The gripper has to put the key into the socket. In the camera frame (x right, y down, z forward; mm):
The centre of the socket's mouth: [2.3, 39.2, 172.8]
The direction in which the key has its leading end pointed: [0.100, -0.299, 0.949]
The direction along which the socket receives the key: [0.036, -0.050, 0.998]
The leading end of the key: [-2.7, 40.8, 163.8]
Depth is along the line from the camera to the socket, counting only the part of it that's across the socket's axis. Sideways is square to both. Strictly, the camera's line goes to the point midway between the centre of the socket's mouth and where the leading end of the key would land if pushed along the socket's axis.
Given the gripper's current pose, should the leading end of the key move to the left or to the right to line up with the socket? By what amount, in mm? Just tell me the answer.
right, 4.5 mm
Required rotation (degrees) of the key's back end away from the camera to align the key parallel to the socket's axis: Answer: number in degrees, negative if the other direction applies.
-14.9
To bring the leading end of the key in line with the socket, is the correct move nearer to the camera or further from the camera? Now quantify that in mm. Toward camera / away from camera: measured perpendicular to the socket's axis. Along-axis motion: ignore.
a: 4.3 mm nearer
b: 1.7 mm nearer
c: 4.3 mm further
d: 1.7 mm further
b
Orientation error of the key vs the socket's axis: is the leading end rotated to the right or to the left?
right
